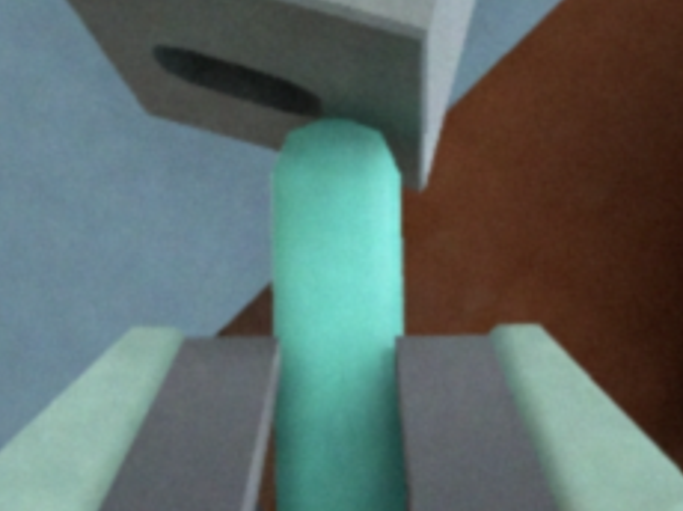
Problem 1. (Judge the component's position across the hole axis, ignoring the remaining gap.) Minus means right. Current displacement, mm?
-8.1 mm

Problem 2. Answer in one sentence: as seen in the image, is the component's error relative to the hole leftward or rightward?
Its error is rightward.

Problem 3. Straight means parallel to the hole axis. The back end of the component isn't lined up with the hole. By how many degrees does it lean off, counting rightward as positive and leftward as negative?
+16°

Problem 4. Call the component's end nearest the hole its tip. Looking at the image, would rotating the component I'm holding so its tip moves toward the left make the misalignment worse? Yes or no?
Yes

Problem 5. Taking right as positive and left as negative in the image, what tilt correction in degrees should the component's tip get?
16°
